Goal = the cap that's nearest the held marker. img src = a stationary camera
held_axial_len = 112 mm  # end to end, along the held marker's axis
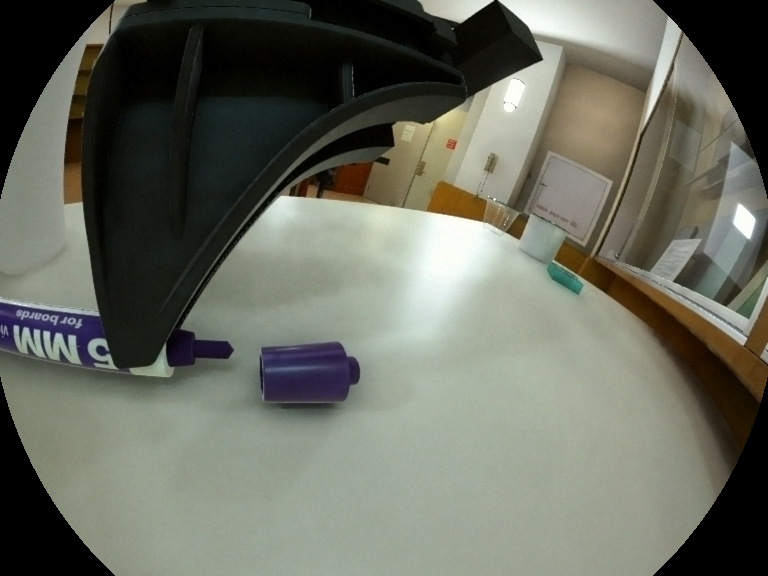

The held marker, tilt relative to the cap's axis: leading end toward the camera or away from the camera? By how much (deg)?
1 degree away
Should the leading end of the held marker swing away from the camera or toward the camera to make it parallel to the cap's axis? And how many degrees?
1 degree toward
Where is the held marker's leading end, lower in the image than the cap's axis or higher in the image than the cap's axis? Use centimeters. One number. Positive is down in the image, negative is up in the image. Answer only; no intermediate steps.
-0.67
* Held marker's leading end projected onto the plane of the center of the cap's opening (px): [259, 350]
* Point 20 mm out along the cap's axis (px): [190, 373]
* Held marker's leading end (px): [234, 350]
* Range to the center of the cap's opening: 7.8 cm
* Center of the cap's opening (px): [261, 374]
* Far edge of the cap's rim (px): [260, 373]
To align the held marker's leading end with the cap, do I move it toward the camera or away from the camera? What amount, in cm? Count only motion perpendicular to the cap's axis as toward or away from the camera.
Unclear from this view: probably between 0.60 cm toward and 0.80 cm away. I'd look again from closer, or from another side.
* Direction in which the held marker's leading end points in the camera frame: [0.86, 0.07, 0.51]
